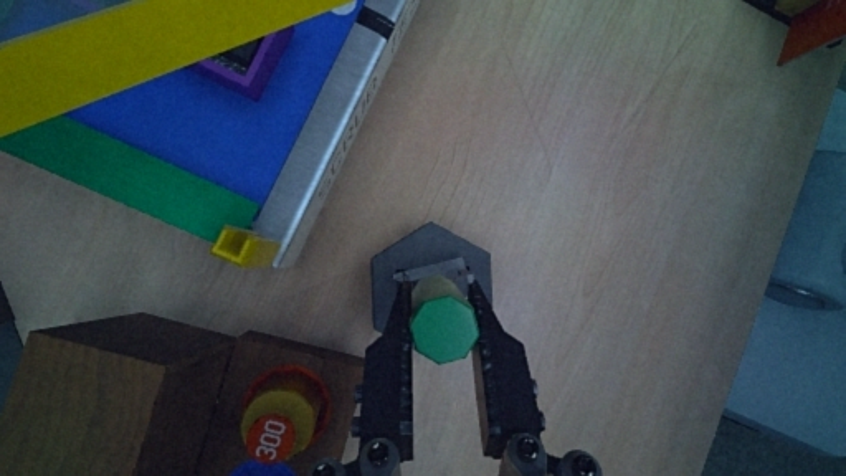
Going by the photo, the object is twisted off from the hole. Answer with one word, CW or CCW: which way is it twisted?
CCW
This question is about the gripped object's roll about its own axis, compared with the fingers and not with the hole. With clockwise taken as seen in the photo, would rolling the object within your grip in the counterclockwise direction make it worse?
Yes
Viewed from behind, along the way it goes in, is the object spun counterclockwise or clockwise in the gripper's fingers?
counterclockwise
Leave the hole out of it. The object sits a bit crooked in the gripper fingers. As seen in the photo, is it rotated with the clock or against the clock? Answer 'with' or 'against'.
against
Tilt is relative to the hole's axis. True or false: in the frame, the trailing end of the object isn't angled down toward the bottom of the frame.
False
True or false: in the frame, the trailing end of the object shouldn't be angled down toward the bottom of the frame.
True
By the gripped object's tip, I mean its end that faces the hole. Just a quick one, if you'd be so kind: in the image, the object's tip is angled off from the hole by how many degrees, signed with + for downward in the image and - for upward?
-3.1°
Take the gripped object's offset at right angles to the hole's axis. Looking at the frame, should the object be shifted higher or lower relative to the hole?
Lower
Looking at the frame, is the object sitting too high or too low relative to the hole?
Too high
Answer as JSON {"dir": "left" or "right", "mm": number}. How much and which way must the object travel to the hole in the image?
{"dir": "right", "mm": 1.8}
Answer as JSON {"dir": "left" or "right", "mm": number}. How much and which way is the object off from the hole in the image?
{"dir": "left", "mm": 1.8}
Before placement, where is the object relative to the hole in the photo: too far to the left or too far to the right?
It's too far to the left.
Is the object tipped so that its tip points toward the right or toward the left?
Its tip points toward the right.
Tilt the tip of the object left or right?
Left
